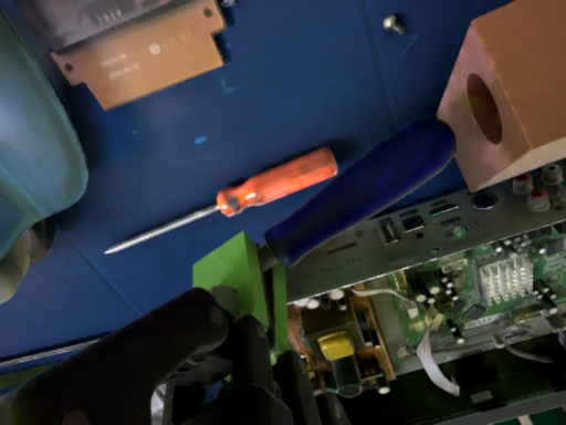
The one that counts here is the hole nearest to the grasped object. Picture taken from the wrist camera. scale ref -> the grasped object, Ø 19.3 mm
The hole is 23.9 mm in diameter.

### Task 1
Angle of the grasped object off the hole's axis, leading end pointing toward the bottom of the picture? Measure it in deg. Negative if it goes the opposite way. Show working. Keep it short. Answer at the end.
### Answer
Leading end at (448, 129)
50 mm back along its center line: (321, 218)
If it were straight, that would be at (305, 187)
The difference has a component of 34.2 px toward the bottom of the picture
At about 2.94 px/mm, that's 34.2 / 2.94 = 11.6 mm
Its back end leans asin(11.6 / 50) = 13° that way, so its leading end points toward the top of the picture
Answer: -13
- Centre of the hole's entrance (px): (483, 109)
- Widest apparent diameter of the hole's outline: 76 px
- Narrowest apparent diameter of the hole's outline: 25 px
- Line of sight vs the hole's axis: 73 degrees
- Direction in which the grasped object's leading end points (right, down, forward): [0.81, -0.57, -0.15]

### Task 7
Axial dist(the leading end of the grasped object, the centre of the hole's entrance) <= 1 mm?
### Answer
No
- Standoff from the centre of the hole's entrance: 12.0 mm
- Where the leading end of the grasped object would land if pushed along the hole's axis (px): (485, 114)
